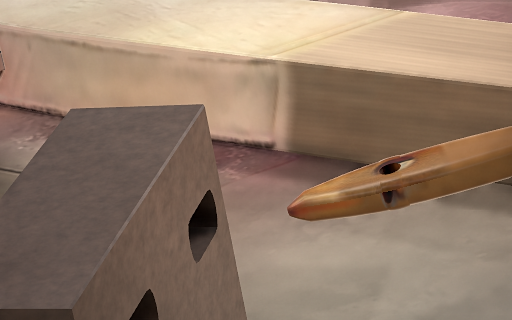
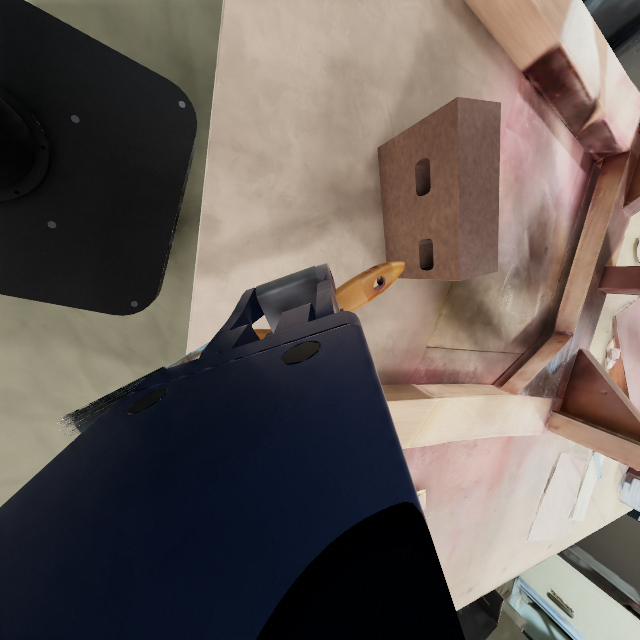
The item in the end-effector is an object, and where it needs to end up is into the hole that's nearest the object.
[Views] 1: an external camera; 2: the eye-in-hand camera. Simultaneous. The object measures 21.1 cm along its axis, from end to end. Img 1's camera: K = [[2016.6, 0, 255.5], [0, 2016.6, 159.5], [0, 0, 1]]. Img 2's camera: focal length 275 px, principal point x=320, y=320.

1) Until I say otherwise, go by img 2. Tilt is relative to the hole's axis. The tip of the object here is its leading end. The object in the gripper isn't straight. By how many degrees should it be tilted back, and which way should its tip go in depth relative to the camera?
7°, tip toward the camera
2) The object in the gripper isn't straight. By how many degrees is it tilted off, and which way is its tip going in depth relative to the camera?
7°, tip away from the camera
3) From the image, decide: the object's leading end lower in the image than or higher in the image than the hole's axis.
lower
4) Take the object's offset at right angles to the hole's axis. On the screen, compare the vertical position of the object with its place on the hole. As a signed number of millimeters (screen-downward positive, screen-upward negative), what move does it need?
-3.1 mm
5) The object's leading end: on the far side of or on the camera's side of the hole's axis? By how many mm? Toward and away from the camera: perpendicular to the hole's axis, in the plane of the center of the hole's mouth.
2.5 mm to the camera's side
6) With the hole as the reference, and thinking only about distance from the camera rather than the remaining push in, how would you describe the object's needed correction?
Further from the camera
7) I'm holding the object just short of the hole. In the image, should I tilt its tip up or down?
Down
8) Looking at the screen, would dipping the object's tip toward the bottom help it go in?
Yes
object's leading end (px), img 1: x=288, y=211
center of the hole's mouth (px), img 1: x=203, y=226
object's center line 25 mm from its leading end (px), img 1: x=371, y=189
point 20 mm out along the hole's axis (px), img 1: x=267, y=225
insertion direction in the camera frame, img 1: [-0.95, 0.02, 0.32]
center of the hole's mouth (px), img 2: x=426, y=254
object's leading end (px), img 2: x=403, y=263
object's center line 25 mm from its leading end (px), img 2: x=381, y=276
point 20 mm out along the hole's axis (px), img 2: x=406, y=258
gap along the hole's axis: 25.9 mm
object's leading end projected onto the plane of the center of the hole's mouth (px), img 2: x=428, y=258
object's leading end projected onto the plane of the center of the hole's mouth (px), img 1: x=204, y=212
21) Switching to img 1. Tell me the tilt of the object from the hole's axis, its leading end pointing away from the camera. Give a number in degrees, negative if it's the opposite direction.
-9
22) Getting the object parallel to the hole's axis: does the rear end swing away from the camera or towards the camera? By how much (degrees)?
9° towards
